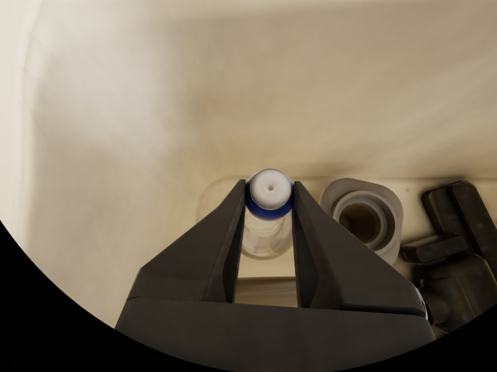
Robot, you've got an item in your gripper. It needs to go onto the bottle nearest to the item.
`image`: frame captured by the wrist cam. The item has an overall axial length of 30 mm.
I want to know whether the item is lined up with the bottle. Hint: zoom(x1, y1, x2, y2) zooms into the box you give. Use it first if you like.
zoom(200, 120, 320, 240)
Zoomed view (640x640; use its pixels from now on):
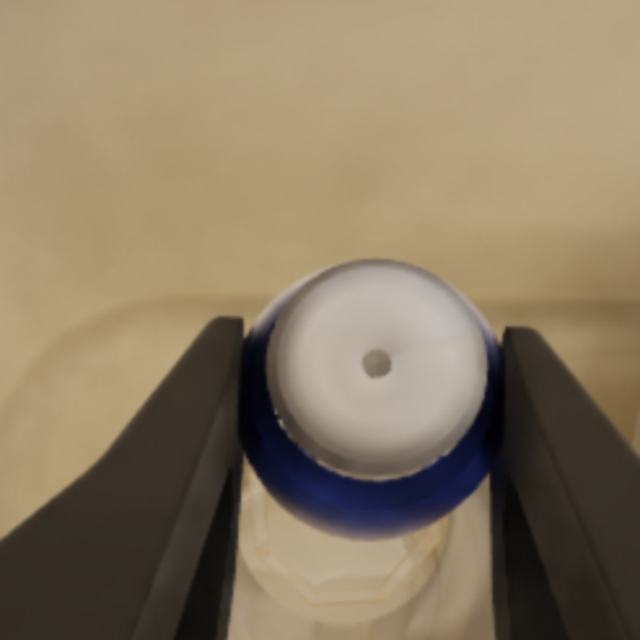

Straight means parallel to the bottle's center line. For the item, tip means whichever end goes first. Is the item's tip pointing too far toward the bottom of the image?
No

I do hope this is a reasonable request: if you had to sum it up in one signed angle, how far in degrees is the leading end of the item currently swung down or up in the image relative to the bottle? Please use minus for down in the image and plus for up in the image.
+2°

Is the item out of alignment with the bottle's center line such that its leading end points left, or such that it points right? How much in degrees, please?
2° right

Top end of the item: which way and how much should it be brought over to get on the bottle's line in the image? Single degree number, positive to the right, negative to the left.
2°

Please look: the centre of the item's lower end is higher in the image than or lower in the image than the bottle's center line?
higher

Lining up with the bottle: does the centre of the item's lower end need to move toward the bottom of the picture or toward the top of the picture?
down

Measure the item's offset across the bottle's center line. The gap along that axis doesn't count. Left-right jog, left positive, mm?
2.3 mm

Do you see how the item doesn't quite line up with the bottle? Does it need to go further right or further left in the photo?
It needs to go further left.
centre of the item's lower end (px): [367, 413]
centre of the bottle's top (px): [344, 506]
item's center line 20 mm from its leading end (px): [373, 383]
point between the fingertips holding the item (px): [370, 367]
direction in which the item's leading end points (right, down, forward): [0.05, 0.18, 0.98]

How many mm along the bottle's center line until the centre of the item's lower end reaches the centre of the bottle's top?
Can't tell exactly from nearly end-on: roughly 0 to 6 mm. A side view would help.
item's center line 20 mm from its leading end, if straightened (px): [378, 376]
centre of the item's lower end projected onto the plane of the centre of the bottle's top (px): [365, 420]
